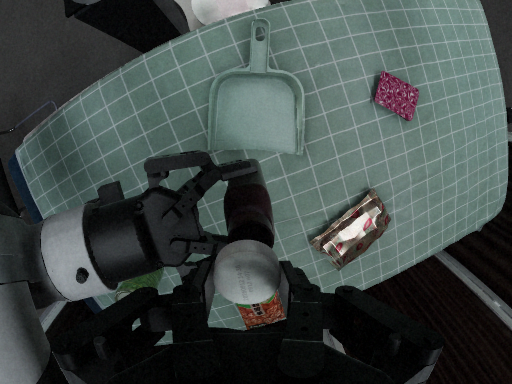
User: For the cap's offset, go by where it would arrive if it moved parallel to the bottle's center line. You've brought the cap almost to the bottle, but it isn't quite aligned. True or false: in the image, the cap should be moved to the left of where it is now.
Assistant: False
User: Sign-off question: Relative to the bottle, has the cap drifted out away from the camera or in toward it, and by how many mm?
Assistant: Out away from the camera, 3.2 mm
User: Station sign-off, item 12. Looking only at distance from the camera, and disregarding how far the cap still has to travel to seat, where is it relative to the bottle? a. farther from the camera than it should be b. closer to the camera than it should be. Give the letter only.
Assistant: a
